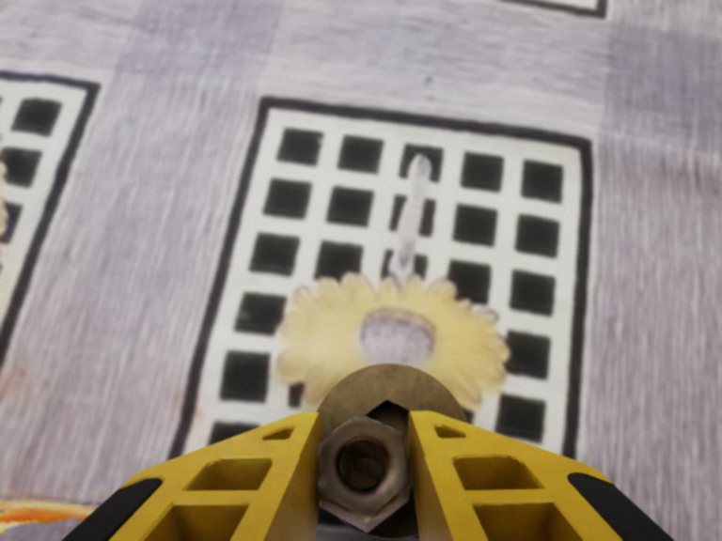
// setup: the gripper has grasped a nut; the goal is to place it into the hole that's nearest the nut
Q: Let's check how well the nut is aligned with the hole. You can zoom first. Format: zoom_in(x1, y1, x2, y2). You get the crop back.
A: zoom_in(230, 281, 490, 541)
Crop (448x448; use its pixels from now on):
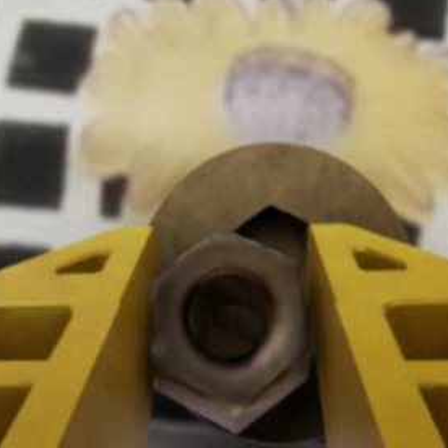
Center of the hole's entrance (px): (276, 287)
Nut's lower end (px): (231, 342)
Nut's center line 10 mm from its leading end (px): (229, 319)
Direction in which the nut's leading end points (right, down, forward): [0.03, 0.65, 0.76]
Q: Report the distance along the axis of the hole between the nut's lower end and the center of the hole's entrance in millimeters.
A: Can't tell exactly when looking along the axis: probably 0 to 9 mm. A look from the side would help.
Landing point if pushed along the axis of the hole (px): (231, 333)
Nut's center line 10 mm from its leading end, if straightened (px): (230, 363)
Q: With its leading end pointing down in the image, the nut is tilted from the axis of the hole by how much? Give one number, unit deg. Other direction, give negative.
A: +27
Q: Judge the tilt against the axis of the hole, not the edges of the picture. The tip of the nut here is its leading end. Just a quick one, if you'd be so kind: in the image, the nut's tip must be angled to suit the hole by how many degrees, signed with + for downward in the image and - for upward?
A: -27°
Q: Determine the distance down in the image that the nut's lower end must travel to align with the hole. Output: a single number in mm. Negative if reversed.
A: -5.9
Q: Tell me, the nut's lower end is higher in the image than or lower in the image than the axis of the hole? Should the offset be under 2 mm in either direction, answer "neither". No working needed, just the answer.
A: Lower
